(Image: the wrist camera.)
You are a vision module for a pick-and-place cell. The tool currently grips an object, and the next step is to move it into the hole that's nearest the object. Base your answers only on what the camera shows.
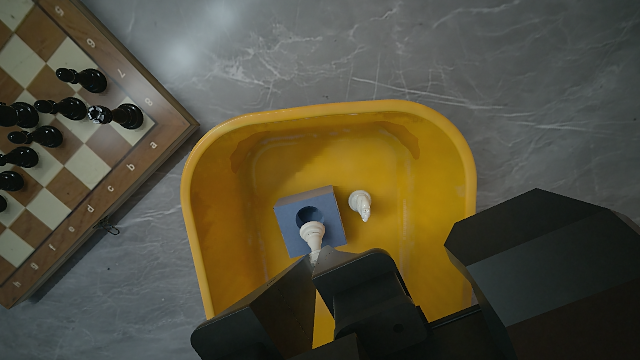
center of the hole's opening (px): [309, 219]
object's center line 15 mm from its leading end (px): [315, 246]
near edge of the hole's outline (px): [311, 206]
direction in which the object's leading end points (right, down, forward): [-0.19, -0.60, 0.78]
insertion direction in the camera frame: [0.00, -0.22, 0.98]
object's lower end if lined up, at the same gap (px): [309, 222]
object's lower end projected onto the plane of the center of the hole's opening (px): [312, 226]
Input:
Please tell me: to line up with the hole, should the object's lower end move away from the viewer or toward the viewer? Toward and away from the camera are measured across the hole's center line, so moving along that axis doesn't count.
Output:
toward
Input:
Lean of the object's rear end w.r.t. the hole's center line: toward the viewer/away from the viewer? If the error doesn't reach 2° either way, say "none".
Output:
away
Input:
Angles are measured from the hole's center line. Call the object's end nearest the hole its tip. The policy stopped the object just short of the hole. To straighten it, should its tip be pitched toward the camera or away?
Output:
Its tip should be pitched away from the camera.
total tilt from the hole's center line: 27°
